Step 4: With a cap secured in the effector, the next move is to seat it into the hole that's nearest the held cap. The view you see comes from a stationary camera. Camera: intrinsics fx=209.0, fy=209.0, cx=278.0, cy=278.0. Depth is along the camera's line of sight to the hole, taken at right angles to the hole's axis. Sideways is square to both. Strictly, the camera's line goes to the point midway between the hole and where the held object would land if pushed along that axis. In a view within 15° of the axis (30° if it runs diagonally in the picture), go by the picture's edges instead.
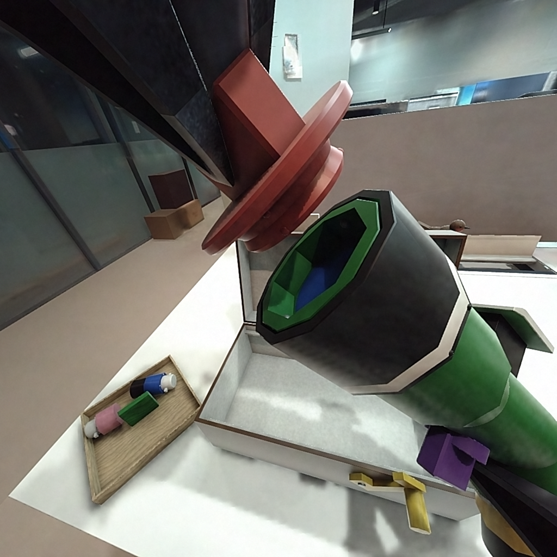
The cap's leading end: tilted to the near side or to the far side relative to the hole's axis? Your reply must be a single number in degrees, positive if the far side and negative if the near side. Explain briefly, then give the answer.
If it were straight, the cap would be seen about 81° from end-on
It's seen about 76° from end-on
Its tail end leans 81 - 76 = 5° to the near side, so its leading end points to the far side
Answer: 5
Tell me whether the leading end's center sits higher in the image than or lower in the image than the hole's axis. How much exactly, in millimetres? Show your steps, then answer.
Leading end at (291, 205), hole at (308, 260)
Gap along the axis ≈ 16.0 mm
Pushed straight in, it lands at (325, 236)
Its miss has a component of 29.3 px toward the top of the picture
Scale that way ≈ 2.93 px/mm
Offset = 29.3 / 2.93 = 10.0 mm
Answer: 10.0 mm higher
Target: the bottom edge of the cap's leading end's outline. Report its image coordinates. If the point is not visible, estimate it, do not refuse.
(250, 251)
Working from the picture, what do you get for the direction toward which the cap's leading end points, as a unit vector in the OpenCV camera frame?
[0.71, 0.57, 0.41]
